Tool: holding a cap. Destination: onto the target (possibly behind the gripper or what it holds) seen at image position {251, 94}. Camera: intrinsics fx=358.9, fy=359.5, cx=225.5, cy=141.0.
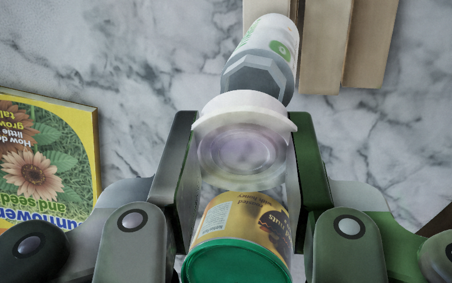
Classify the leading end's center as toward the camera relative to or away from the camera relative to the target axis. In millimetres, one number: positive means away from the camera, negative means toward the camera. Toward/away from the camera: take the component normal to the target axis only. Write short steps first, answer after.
Leading end at [244, 125], target at [251, 94]
Gap along the axis ≈ 18.4 mm
Pushed straight on, it lands at [252, 102]
Its miss has a component of 7.2 px away from the camera
Scale that way ≈ 2.63 px/mm
Offset = 7.2 / 2.63 = 2.7 mm
Answer: 2.7

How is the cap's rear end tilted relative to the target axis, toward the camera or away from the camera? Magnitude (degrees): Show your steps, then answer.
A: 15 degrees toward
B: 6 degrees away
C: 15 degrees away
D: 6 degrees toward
If it were straight, the cap would be seen about 28° from end-on
It's seen about 43° from end-on
Its rear end leans 43 - 28 = 15° away from the camera, so its leading end points toward the camera
Answer: C

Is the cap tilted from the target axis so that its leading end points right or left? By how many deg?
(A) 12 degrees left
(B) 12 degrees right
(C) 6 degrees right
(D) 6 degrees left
A

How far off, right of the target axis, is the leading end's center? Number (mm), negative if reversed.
1.5

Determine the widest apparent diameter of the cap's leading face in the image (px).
92 px

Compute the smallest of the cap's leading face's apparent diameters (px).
67 px

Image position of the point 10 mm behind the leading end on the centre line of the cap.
[243, 148]
